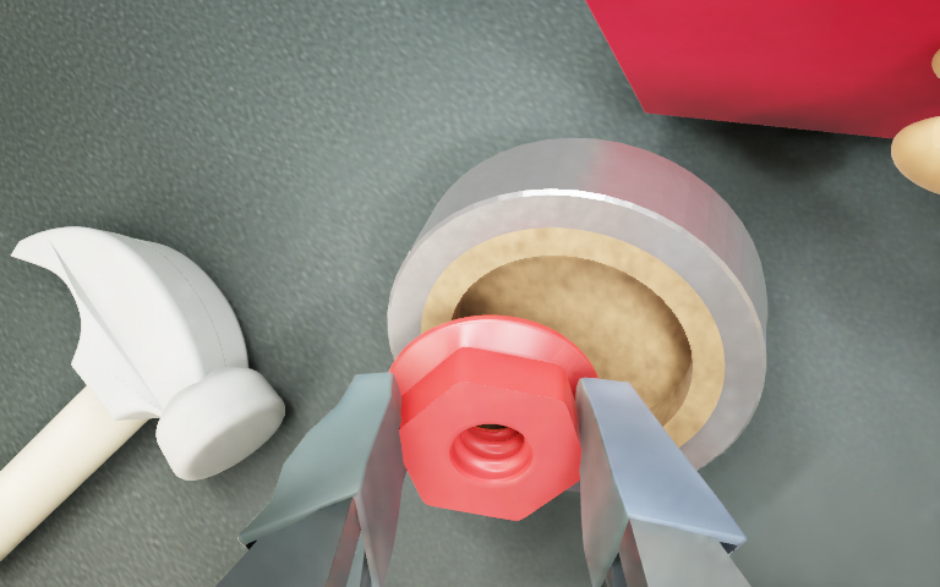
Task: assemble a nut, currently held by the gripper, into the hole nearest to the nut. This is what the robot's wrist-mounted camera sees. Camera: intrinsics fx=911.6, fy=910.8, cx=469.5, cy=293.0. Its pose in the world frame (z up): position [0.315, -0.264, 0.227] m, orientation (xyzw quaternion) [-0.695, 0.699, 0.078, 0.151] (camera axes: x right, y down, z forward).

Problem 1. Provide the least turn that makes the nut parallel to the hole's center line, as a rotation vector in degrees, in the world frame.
[-9, 3, -8]
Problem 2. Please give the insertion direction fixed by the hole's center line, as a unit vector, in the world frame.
[0.64, 0.00, -0.77]
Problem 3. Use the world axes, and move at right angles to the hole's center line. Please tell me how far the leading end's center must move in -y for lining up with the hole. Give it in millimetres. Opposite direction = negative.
11.8
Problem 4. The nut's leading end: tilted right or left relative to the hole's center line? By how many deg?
12° left
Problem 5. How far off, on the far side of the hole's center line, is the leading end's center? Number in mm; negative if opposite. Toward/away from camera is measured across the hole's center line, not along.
7.6
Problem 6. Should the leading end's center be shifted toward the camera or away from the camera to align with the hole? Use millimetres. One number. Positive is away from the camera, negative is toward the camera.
-7.6
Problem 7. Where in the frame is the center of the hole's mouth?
(566, 359)
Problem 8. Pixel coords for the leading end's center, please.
(492, 400)
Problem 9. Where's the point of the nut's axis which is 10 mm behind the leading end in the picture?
(491, 443)
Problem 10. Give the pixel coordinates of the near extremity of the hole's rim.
(600, 262)
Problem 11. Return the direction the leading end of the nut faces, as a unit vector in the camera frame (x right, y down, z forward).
[0.04, -0.58, 0.81]
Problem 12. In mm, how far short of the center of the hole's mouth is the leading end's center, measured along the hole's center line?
6.6 mm
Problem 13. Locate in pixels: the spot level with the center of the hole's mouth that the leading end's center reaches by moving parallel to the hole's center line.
(501, 375)
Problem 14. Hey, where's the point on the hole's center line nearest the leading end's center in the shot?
(559, 385)
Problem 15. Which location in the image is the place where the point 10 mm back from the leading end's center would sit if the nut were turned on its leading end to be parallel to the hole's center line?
(477, 441)
